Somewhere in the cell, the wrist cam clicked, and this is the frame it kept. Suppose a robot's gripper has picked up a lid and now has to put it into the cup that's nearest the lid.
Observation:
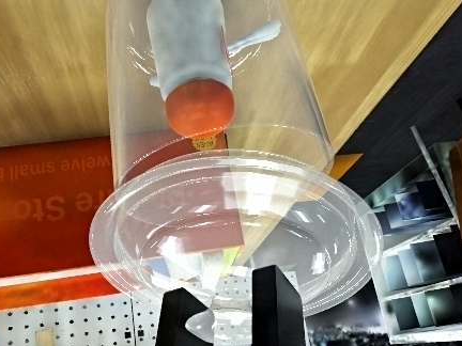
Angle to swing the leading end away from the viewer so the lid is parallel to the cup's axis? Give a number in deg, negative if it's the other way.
-21
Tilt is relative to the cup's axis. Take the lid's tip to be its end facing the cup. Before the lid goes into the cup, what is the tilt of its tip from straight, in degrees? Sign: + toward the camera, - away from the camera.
-21°
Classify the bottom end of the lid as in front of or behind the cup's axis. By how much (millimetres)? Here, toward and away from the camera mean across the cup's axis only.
In front, 17 mm
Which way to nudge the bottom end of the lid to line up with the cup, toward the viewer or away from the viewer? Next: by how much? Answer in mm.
Away, 17 mm
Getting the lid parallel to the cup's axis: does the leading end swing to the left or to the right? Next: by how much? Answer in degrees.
Left, 9 degrees
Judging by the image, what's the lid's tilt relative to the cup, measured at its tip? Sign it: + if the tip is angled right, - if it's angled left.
9°
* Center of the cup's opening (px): [224, 189]
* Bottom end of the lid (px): [232, 242]
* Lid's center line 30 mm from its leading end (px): [230, 322]
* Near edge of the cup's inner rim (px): [214, 130]
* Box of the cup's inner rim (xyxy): [121, 126, 329, 226]
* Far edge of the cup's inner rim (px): [230, 223]
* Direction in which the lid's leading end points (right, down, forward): [0.05, -0.83, 0.56]
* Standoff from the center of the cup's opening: 28 mm
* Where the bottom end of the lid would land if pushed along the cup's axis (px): [219, 170]
